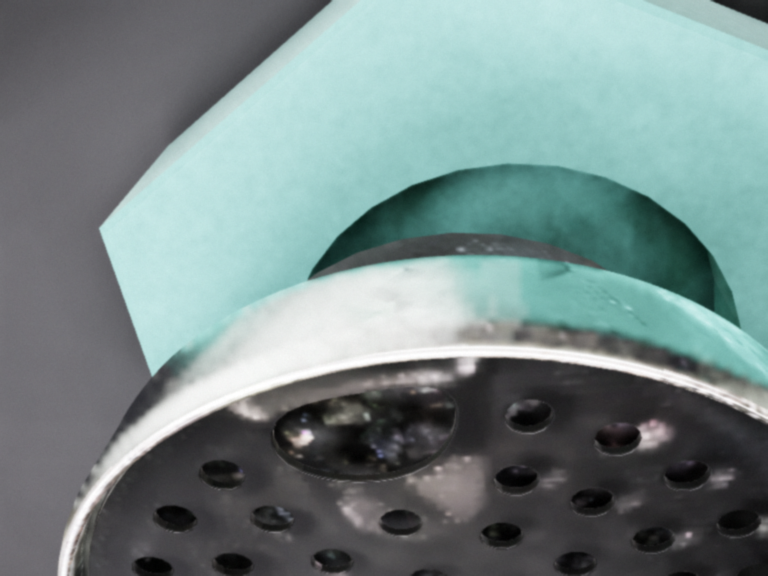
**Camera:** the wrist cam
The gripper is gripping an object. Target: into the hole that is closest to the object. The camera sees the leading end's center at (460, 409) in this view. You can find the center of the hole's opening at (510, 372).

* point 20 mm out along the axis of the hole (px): (518, 457)
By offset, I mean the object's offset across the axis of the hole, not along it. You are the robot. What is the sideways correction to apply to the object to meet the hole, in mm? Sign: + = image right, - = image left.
+7.5 mm
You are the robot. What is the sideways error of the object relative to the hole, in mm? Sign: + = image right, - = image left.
-7.5 mm
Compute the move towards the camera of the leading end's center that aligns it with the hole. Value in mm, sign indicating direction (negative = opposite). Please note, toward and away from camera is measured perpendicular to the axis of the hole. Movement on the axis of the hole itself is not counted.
0.3
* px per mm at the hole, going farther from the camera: 5.6
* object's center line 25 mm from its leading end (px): (463, 557)
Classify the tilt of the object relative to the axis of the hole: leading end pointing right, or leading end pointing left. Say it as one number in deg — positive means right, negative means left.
-0.2
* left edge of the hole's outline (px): (290, 381)
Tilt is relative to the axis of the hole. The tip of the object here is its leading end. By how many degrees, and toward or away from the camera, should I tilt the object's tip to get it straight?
9.2 degrees, away from the camera.
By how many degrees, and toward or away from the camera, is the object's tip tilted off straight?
9.2 degrees, toward the camera.
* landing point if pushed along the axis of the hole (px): (459, 376)
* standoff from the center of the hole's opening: 8.4 mm
